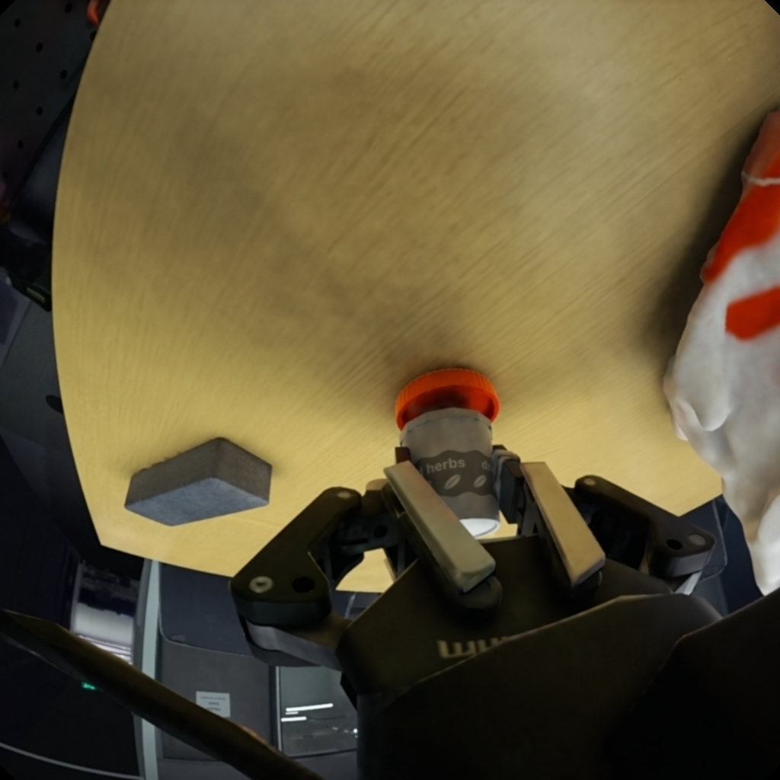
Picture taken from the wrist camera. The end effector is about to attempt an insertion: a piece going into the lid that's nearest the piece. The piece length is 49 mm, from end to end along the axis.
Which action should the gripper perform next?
Shift the piece 2.7 mm right and 2.9 mm to the near side. Then guide it straight in.
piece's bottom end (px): [445, 434]
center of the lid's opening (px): [448, 417]
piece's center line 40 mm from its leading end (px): [456, 512]
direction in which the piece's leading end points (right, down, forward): [-0.04, -0.79, 0.61]
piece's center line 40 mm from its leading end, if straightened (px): [458, 511]
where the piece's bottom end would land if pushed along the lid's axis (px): [443, 421]
